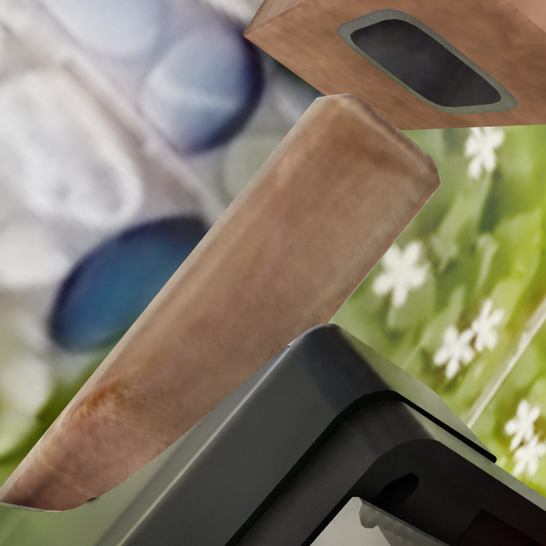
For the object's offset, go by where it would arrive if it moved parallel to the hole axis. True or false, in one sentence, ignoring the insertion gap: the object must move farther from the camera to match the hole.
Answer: False, it must not move farther from the camera.
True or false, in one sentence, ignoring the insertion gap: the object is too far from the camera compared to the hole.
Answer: True, it is too far from the camera.
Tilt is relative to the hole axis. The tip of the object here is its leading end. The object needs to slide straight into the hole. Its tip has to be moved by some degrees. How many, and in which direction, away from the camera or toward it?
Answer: 6 degrees, away from the camera.
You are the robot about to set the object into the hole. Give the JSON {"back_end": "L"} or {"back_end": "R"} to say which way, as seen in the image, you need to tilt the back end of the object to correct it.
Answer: {"back_end": "R"}
